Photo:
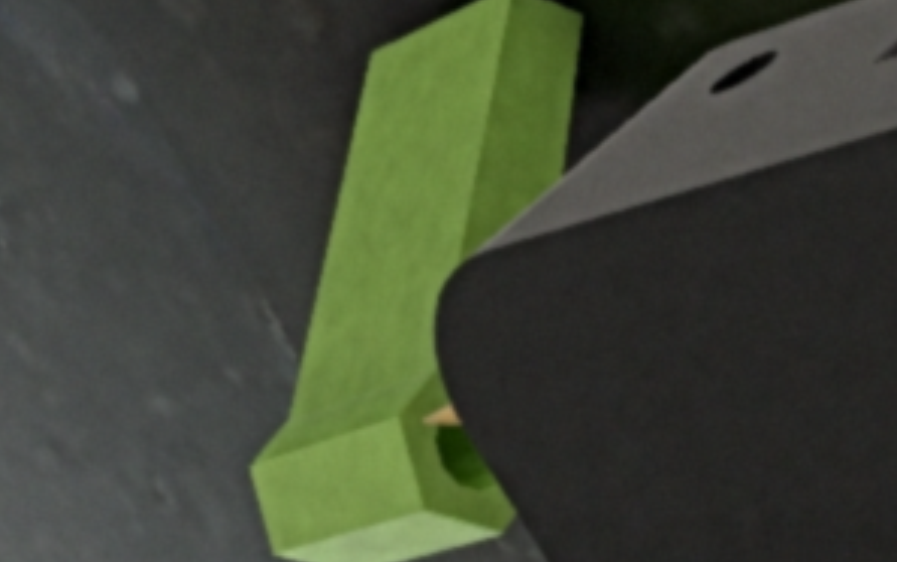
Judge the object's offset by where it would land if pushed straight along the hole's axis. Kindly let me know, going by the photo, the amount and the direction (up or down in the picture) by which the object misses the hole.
Up, 3 mm

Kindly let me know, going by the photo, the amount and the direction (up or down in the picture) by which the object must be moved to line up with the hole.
Down, 3 mm

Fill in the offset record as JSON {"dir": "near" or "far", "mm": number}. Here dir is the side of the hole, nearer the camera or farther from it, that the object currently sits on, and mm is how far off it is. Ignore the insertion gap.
{"dir": "near", "mm": 6}
